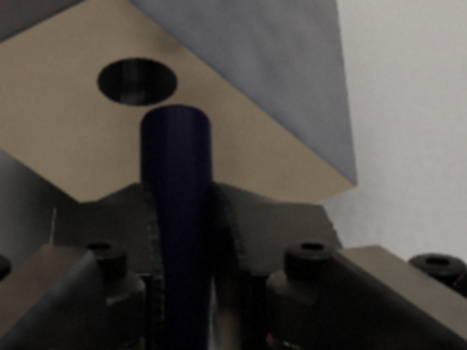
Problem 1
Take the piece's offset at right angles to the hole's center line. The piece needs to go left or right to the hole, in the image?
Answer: Left
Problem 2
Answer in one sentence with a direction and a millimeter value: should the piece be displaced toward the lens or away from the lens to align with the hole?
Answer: It should be displaced 4 mm away from the lens.
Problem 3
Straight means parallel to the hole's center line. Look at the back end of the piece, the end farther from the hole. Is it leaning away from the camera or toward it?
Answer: Away
